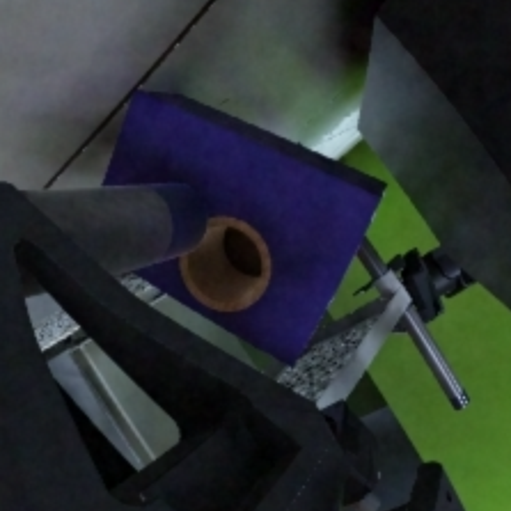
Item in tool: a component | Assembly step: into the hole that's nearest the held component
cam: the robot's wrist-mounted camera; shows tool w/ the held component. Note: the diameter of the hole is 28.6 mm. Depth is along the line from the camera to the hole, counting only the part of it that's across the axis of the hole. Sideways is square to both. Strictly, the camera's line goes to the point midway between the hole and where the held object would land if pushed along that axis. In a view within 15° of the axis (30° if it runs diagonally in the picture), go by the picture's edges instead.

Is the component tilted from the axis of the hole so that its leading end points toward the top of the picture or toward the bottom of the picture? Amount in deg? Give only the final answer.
5° down

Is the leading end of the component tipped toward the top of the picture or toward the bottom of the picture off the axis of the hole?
Down

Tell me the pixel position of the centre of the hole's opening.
(223, 265)

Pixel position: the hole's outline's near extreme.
(257, 248)

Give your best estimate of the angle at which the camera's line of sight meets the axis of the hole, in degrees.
26

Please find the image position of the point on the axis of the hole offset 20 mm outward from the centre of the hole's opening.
(200, 280)

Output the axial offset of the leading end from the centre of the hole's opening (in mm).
21

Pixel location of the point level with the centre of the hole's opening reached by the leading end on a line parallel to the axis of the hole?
(201, 209)

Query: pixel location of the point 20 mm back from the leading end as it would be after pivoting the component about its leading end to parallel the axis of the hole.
(144, 230)
